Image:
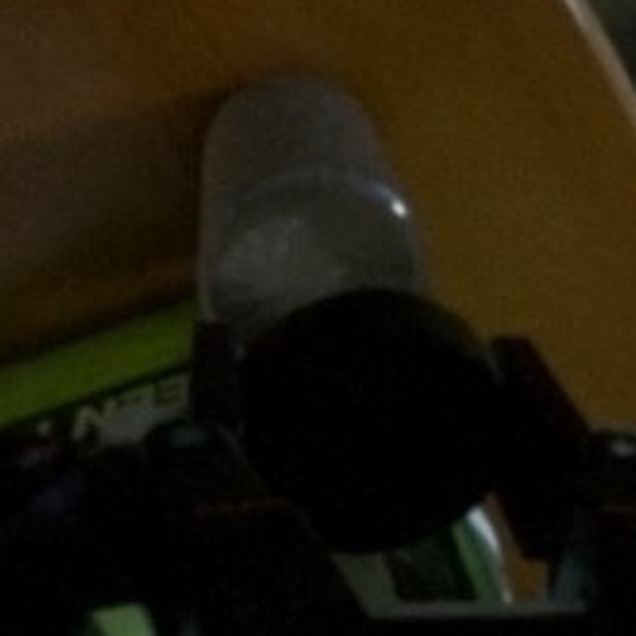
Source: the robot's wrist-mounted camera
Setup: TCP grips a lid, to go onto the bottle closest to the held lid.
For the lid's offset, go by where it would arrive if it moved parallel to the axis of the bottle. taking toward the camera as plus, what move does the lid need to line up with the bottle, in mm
+11.6 mm

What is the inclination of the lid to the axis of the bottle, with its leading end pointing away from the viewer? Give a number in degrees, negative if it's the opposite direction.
-3.4

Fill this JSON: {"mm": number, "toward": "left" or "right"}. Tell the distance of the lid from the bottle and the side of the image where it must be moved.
{"mm": 3.7, "toward": "left"}

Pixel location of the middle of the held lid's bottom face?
(364, 407)

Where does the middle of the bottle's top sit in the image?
(316, 285)

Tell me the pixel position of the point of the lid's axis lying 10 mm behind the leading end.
(371, 444)

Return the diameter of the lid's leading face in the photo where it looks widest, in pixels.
273 px

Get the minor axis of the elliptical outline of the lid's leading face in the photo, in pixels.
220 px

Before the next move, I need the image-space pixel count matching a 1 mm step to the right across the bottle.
5.5

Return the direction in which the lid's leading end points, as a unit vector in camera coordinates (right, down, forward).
[0.01, -0.49, 0.87]

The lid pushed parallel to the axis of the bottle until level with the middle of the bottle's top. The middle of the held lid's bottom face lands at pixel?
(348, 336)

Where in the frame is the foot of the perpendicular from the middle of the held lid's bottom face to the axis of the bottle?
(329, 352)
